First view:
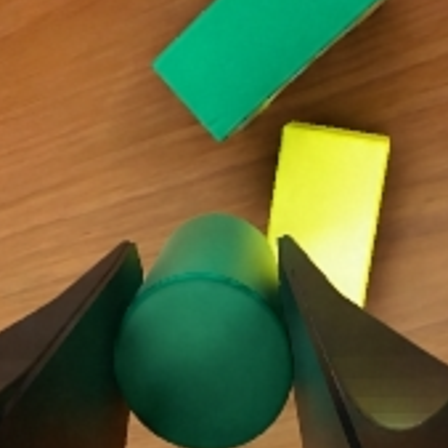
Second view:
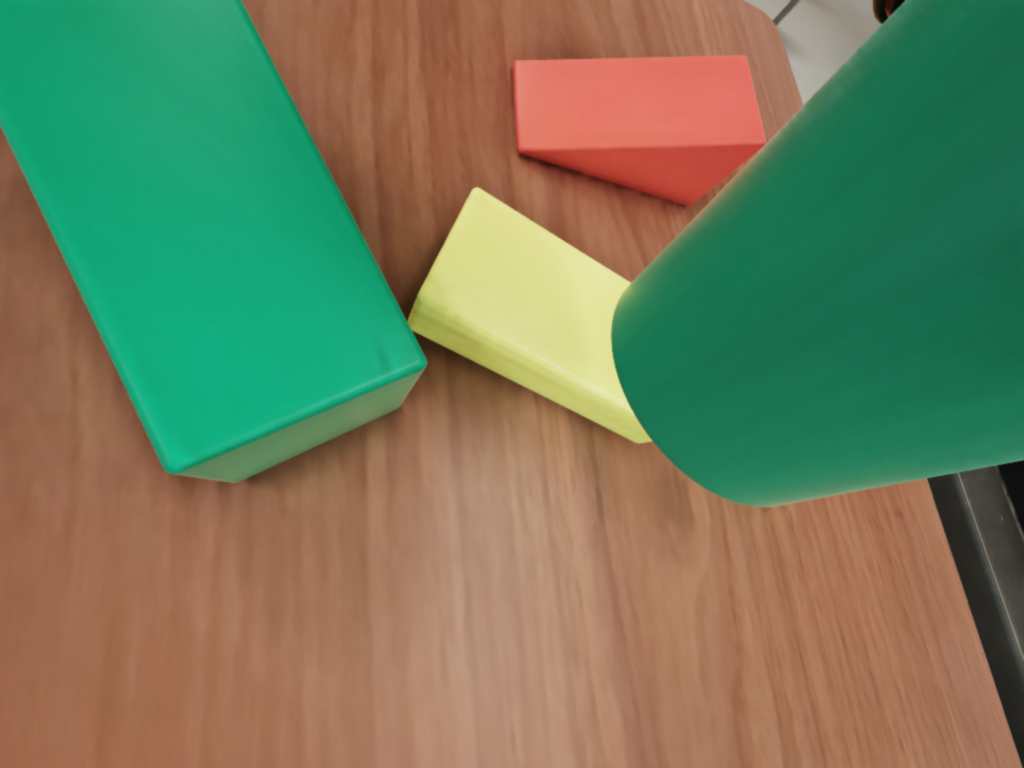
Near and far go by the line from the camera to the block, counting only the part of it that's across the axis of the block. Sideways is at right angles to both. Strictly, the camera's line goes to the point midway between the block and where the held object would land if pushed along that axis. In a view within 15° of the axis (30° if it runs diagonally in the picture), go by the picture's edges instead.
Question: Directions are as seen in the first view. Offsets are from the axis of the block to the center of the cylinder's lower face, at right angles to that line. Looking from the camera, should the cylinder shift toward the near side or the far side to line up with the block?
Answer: Near side
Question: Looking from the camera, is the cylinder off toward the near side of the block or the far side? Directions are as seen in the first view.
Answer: Far side
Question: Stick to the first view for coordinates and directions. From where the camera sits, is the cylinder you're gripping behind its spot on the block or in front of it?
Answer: Behind
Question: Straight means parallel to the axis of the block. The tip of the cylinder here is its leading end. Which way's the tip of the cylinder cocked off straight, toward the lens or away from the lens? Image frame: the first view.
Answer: Away
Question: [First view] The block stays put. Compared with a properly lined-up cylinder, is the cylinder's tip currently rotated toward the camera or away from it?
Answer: The tip is rotated 7° away from the camera.
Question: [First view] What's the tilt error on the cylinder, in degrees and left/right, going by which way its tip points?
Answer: 8° left
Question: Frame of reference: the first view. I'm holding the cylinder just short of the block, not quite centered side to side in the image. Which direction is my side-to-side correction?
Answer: Rightward.
